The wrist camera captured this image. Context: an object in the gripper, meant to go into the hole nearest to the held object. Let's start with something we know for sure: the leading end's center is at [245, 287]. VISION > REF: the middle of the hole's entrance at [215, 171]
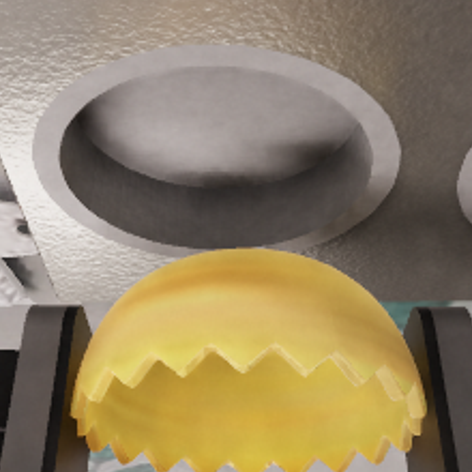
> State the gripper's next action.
Shift the object 4.7 mm to the left and 8.7 mm toward the viewer. Then guide it straight in.

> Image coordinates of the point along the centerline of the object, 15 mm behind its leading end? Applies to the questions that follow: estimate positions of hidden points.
[247, 387]

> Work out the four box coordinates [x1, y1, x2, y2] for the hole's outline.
[59, 66, 372, 249]

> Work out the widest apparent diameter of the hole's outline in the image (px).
314

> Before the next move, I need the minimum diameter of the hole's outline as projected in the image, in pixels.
183

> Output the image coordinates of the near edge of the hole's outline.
[213, 65]

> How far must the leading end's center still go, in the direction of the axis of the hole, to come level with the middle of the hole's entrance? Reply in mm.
14.9 mm

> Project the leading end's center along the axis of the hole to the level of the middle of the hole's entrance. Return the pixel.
[245, 203]

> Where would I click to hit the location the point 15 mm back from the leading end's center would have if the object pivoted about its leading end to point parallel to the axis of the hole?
[246, 386]
